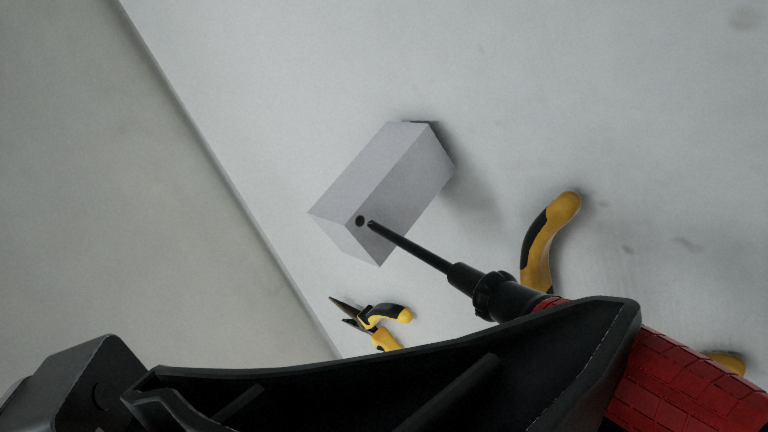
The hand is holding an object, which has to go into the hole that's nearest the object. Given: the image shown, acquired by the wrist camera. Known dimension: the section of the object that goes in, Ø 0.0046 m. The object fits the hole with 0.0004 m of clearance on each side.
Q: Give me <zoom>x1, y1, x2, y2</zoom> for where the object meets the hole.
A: <zoom>330, 180, 430, 280</zoom>
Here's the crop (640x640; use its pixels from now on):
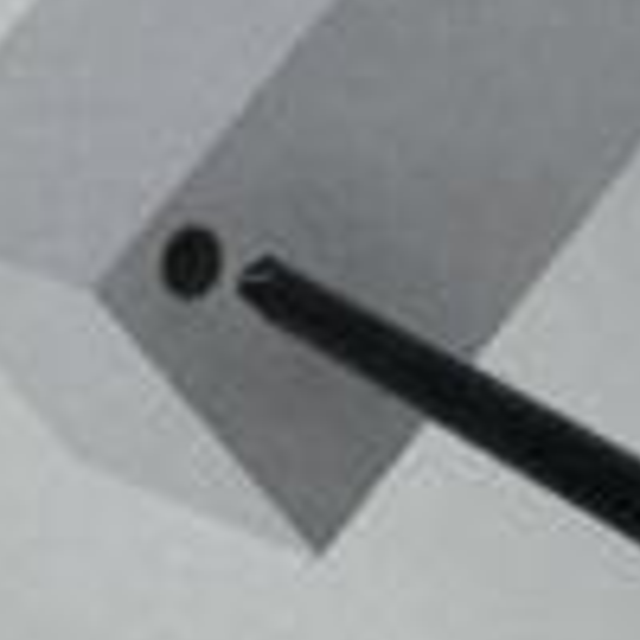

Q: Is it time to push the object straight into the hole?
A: Not yet. Tilt the object's back end 6° toward the top of the picture and 9° to the far side, pivoting on its leading end. Shift the object 3.2 mm to the far side. Then push it straight in.
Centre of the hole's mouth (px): x=192, y=263
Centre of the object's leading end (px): x=244, y=273
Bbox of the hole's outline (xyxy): [162, 227, 221, 298]
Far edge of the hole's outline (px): x=219, y=271
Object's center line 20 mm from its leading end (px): x=374, y=349
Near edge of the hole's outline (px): x=164, y=254
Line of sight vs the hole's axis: 38°
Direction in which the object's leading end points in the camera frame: [-0.46, -0.24, 0.86]
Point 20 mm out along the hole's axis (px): x=359, y=316
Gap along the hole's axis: 10.3 mm
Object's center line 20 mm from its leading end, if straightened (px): x=422, y=329
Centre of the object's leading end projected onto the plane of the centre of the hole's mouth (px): x=161, y=247
